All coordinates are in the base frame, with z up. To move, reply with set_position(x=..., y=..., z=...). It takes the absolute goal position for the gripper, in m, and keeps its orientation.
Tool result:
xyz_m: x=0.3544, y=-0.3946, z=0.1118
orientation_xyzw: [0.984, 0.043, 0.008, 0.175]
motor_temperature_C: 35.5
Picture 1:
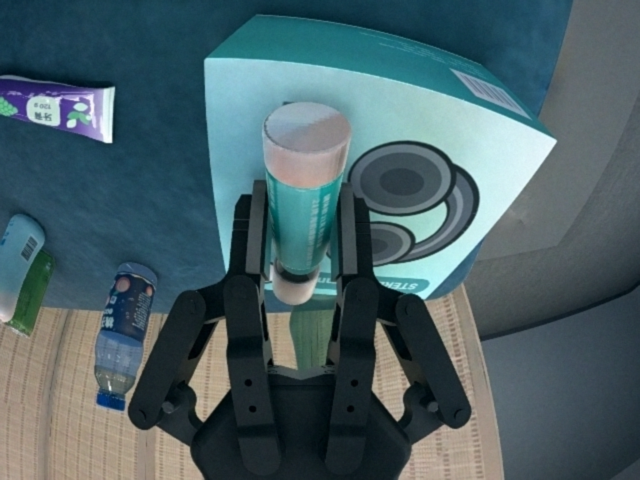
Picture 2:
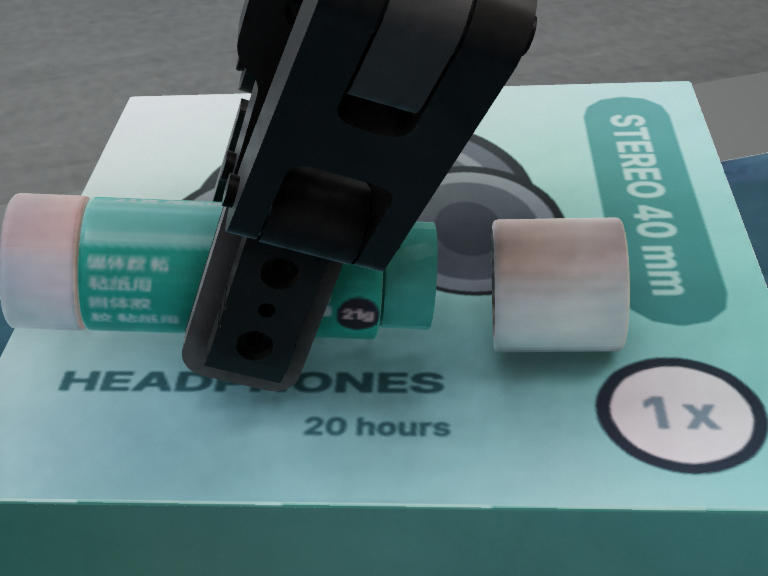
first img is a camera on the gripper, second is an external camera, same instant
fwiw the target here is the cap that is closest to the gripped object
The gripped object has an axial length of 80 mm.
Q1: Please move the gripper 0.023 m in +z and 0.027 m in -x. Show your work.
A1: Now at x=0.3544, y=-0.3946, z=0.1118
Move by x=-0.0270, y=0.0000, z=0.0230
x: 0.3544 - 0.0270 = 0.3274
y: -0.3946 + 0.0000 = -0.3946
z: 0.1118 + 0.0230 = 0.1348
Answer: set_position(x=0.3274, y=-0.3946, z=0.1348)
